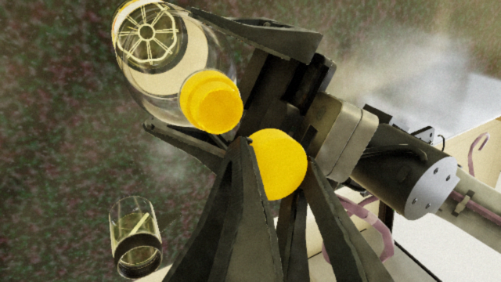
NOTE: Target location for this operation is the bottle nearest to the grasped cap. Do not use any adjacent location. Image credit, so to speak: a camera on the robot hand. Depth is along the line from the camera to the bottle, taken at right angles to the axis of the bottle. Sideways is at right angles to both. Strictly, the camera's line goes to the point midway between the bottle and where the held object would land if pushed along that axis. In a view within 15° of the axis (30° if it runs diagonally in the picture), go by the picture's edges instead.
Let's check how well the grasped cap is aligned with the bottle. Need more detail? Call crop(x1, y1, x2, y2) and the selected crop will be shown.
crop(200, 50, 360, 210)
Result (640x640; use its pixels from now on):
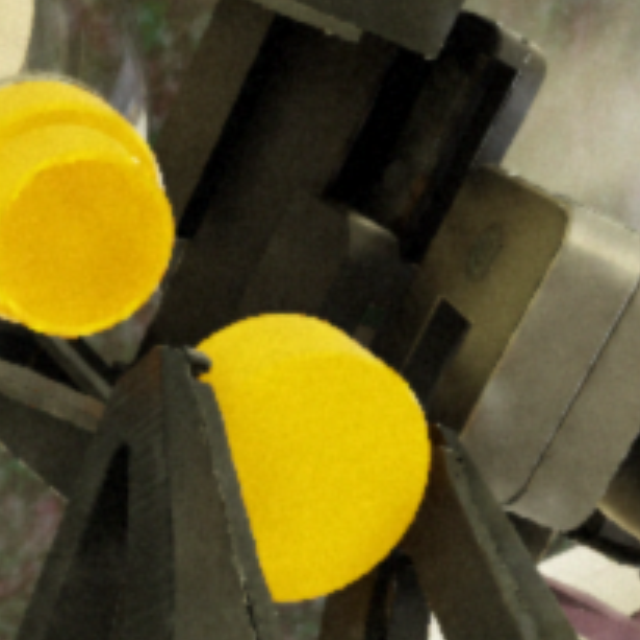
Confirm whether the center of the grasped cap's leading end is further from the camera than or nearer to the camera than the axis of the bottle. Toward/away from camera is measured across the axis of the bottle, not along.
Further
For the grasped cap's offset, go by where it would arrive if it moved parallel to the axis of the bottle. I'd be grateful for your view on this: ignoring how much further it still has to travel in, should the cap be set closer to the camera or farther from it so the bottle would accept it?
closer
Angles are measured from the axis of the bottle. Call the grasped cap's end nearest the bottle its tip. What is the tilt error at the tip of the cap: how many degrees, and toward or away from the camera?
7.0° away from the camera
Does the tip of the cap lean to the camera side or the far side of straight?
It leans to the far side, by 7.0°.
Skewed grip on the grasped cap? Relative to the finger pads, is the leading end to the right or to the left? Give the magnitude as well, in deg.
0.1° right
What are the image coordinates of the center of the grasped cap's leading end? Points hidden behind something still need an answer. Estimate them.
[265, 436]
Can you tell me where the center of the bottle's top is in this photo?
[83, 247]
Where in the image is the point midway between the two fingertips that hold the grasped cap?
[289, 420]
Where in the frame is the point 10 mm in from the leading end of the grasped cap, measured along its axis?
[302, 473]
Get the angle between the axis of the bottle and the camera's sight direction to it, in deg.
28.4
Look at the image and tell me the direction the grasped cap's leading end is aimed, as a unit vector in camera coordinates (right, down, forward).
[-0.35, -0.34, 0.88]
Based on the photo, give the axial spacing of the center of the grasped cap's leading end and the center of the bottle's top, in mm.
31
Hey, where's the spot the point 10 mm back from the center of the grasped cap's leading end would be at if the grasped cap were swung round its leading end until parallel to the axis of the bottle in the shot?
[307, 480]
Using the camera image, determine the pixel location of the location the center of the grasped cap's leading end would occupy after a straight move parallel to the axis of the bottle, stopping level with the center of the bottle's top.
[159, 325]
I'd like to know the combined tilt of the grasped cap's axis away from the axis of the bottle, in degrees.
7.0
